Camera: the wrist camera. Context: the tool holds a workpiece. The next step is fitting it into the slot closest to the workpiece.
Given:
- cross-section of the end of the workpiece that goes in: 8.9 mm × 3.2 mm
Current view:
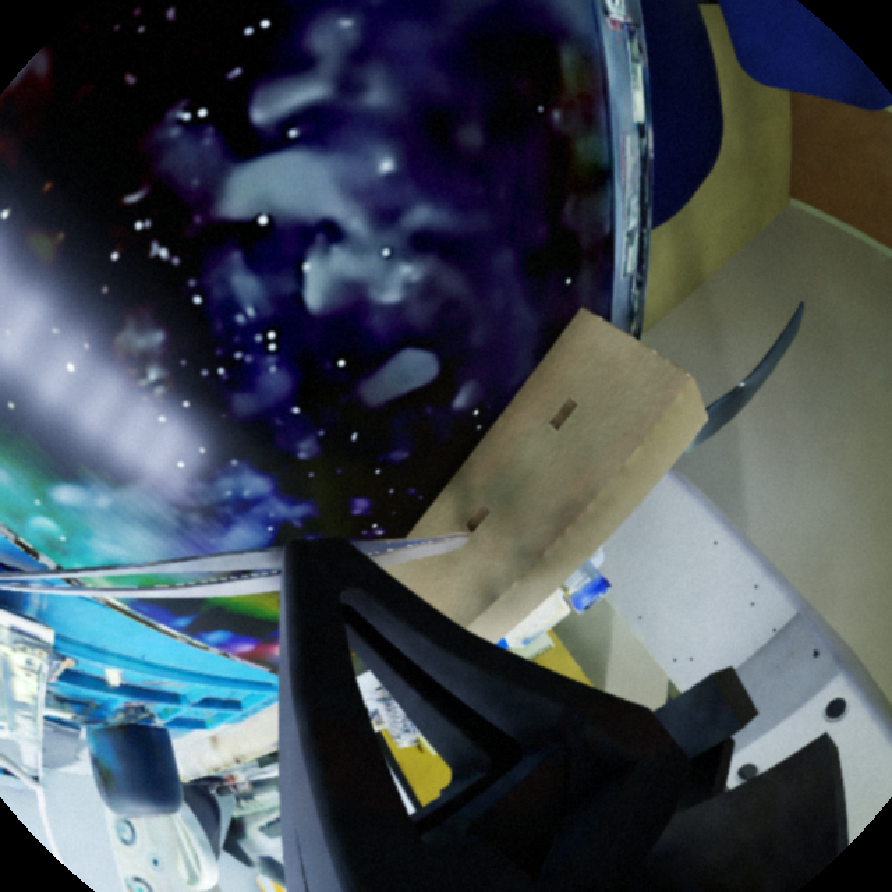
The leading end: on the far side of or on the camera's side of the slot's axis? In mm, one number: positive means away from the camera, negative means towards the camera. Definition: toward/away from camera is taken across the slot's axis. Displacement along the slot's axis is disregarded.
3
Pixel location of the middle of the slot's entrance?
[477, 518]
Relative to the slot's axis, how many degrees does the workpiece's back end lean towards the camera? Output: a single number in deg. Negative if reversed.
1
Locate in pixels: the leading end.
[462, 540]
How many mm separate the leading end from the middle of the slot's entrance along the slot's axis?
3 mm
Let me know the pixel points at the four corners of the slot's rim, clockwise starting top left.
[483, 503], [490, 512], [471, 533], [465, 524]
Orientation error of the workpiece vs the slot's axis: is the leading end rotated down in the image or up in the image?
up
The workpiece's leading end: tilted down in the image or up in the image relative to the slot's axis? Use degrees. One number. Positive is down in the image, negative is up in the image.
-9
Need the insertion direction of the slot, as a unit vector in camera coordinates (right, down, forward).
[0.68, 0.21, 0.71]
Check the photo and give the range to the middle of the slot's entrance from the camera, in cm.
12.1 cm
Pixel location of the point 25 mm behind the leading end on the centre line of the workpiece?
[402, 551]
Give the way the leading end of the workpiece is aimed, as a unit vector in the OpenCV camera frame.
[0.67, 0.06, 0.74]
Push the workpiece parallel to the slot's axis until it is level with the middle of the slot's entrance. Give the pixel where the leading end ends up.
[467, 540]
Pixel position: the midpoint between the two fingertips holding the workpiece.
[311, 557]
